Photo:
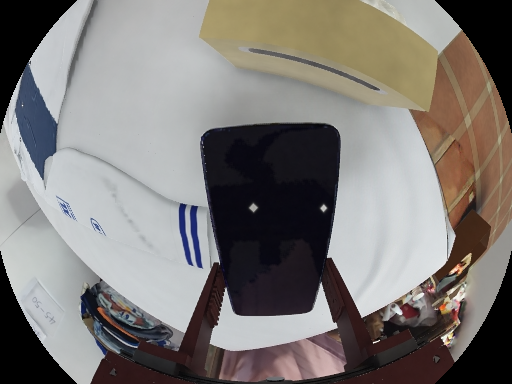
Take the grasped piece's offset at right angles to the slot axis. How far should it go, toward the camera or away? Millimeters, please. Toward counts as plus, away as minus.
-9 mm

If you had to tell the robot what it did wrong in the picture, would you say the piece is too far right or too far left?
I'd say it's too far left.

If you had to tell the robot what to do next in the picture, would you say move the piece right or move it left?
I'd say move it right.

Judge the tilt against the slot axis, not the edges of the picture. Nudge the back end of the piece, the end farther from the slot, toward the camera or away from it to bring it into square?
Away from it

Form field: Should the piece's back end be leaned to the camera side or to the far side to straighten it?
The back end should be leaned 5° to the far side.

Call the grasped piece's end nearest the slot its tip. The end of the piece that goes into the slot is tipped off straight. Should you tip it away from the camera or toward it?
toward

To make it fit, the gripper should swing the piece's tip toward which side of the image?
Right
